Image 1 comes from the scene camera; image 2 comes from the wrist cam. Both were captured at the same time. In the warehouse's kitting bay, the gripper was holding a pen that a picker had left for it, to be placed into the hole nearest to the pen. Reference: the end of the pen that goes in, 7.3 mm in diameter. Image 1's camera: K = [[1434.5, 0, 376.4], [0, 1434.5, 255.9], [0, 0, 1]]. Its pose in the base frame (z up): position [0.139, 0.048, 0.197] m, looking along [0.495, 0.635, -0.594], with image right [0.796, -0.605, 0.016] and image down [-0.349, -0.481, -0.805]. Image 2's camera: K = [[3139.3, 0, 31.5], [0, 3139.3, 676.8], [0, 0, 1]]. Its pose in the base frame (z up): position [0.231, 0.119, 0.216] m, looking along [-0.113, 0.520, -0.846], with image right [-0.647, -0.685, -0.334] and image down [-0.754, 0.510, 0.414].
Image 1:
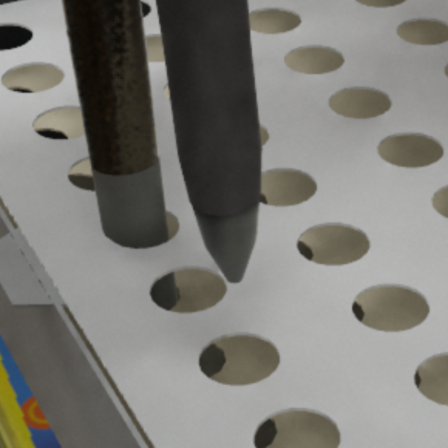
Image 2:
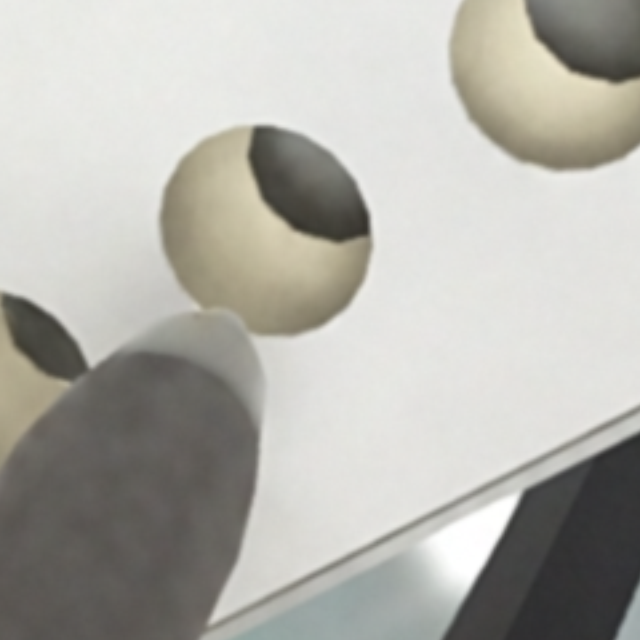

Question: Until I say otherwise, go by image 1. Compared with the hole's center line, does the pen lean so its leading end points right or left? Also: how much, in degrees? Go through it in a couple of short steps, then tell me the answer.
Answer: Leading end at (234, 277)
30 mm back along its center line: (213, 98)
If it were straight, that would be at (224, 87)
The difference has a component of 11.5 px left
At about 8.07 px/mm, that's 11.5 / 8.07 = 1.4 mm
Its rear end leans asin(1.4 / 30) = 3° that way, so its leading end points right
Answer: Right, 3 degrees
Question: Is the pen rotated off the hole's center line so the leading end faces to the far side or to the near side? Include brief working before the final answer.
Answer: If it were straight, the pen would be seen about 53° from end-on
It's seen about 48° from end-on
Its rear end leans 53 - 48 = 5° to the near side, so its leading end points to the far side
Answer: Far side
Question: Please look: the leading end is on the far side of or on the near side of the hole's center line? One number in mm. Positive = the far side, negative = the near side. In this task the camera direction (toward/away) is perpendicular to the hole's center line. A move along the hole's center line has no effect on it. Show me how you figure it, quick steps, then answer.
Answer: Image 1: leading end at (234, 277), hole at (239, 358)
Image 2: leading end at (221, 331), hole at (264, 233)
Let g be the gap along the axis, d the offset away from image 1's camera, and s the offset to the right in image 1
s ≈ 0.0 mm
In image 1 it looks 11.2 mm out along the axis: 0.76 g + 0.65 d = 11.2
In image 2 it looks 1.7 mm across the axis (right is positive): -0.63 d - 0.78 s = 1.7
Solving: g = 17.0 mm, d = -2.7 mm
Answer: -2.7
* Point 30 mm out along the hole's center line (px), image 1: (230, 187)
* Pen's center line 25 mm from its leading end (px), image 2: (102, 545)
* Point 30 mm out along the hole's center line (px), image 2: (84, 428)
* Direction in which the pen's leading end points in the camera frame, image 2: [0.25, -0.45, 0.86]
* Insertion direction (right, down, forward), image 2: [0.33, -0.41, 0.85]
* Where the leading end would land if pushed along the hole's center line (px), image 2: (311, 228)
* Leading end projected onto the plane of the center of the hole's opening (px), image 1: (239, 370)
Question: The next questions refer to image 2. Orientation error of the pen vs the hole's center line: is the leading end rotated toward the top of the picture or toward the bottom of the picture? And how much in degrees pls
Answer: Up, 2 degrees
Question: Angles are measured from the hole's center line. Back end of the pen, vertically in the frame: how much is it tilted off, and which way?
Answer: 2°, down
